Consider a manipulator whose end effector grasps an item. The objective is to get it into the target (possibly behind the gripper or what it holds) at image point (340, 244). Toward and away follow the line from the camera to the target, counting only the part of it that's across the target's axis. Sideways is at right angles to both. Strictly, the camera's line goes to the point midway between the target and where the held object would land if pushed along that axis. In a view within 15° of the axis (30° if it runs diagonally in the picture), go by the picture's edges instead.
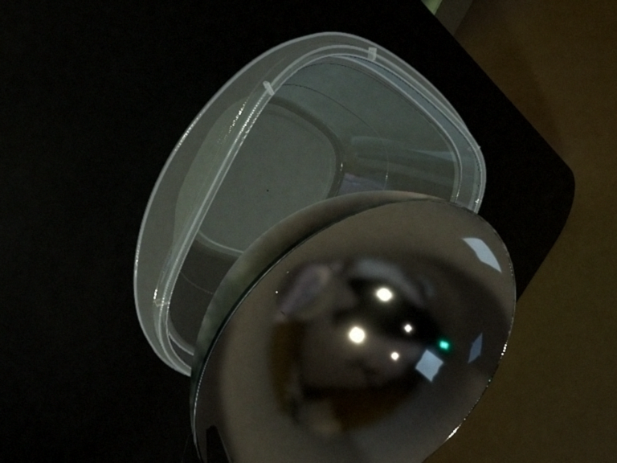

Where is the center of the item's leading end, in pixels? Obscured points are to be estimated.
[306, 290]
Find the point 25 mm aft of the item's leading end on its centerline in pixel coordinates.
[332, 319]
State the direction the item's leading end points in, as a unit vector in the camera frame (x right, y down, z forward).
[-0.42, -0.35, 0.84]
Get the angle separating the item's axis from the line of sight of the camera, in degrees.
39
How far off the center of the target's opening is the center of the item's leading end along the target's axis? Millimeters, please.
3.6 mm
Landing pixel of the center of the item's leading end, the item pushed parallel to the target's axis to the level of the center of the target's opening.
[302, 286]
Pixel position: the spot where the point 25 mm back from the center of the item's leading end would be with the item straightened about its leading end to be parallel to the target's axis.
[338, 322]
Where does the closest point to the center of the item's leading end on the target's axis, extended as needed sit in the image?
[345, 248]
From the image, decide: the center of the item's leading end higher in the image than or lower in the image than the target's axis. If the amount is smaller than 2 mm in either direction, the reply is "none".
Lower
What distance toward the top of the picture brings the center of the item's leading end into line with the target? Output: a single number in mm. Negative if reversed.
26.2
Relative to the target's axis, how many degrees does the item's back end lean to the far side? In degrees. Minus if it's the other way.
-9
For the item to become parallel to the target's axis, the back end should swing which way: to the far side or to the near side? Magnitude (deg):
9° to the far side
